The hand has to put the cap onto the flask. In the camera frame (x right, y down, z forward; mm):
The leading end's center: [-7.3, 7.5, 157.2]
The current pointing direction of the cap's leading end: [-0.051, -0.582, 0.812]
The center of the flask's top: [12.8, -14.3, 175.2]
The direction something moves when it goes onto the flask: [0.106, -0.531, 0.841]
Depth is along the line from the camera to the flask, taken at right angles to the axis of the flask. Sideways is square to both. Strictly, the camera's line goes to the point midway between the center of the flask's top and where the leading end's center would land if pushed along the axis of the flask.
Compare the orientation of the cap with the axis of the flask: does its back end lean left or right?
right

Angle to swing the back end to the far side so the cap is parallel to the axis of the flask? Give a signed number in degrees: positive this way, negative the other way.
-2

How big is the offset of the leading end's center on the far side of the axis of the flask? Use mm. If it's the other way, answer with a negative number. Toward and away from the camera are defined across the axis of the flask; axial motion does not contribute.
+11.2

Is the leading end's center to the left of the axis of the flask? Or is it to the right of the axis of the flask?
left
